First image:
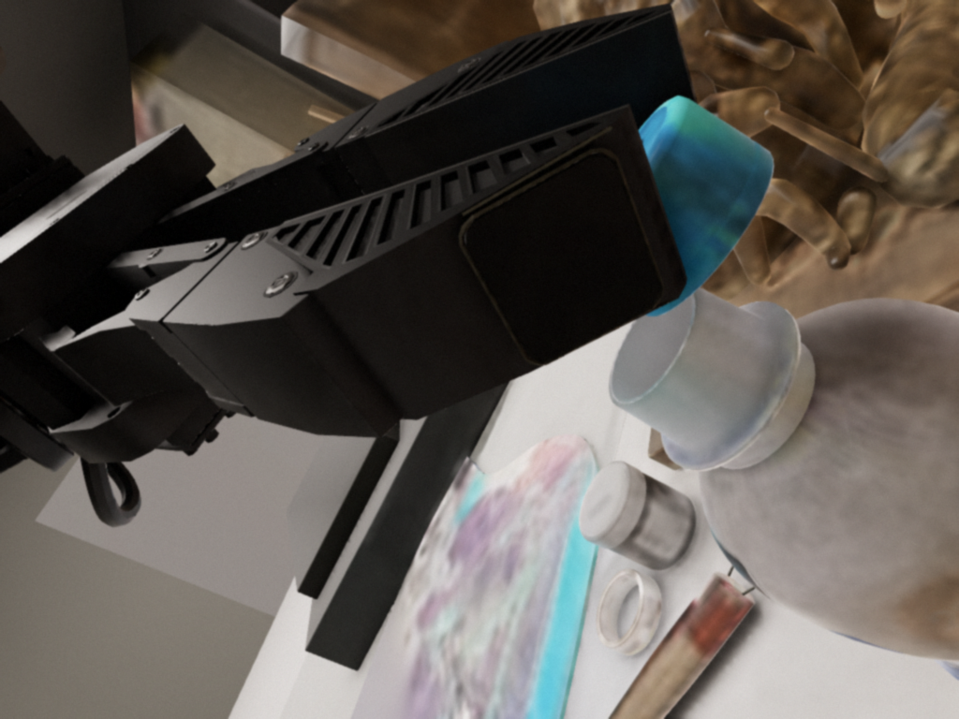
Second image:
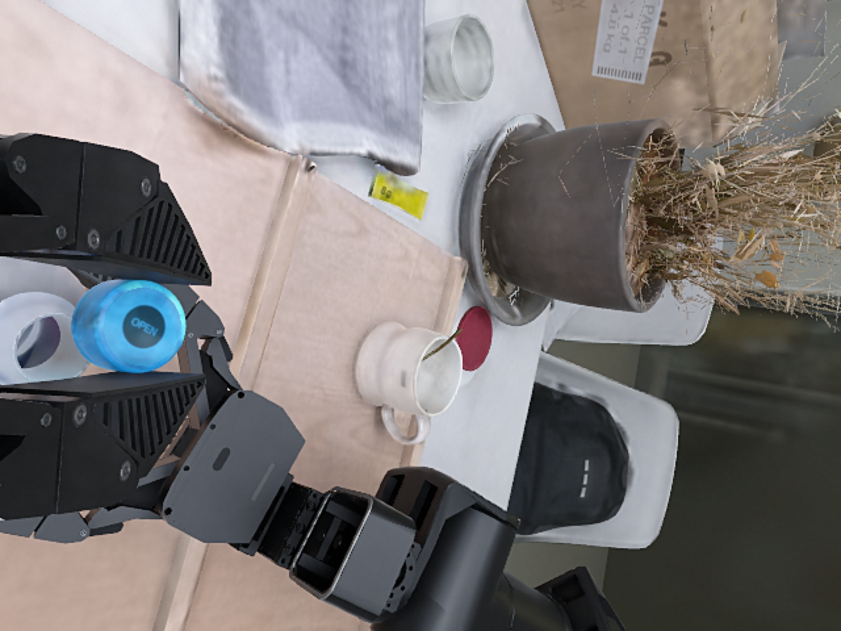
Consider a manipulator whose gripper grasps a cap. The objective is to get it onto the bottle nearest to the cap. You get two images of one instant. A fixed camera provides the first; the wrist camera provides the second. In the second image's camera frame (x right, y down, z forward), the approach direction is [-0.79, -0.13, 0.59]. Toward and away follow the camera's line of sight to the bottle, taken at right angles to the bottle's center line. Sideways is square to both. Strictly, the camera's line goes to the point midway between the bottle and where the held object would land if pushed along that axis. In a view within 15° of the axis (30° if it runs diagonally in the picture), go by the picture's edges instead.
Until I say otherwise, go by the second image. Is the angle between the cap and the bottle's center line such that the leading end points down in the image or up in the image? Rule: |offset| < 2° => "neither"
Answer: Down
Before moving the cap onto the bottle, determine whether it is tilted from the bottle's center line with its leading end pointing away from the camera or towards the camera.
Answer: Away
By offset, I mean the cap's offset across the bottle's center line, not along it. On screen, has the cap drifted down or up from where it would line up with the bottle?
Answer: Up
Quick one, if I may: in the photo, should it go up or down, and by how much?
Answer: Down, 14.0 mm
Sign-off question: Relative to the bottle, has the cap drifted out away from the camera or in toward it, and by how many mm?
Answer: Out away from the camera, 14.1 mm
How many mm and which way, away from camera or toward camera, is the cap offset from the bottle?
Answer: 14.1 mm away from the camera.
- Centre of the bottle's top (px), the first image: (650,344)
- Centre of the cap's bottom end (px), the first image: (702,236)
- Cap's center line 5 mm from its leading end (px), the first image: (677,219)
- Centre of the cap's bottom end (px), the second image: (119,324)
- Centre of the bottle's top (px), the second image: (54,348)
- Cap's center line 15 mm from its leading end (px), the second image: (141,326)
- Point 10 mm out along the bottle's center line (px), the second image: (68,354)
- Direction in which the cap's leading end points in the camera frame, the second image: [-0.79, -0.02, 0.62]
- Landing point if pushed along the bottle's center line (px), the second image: (113,323)
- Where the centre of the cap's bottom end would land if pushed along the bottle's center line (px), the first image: (723,249)
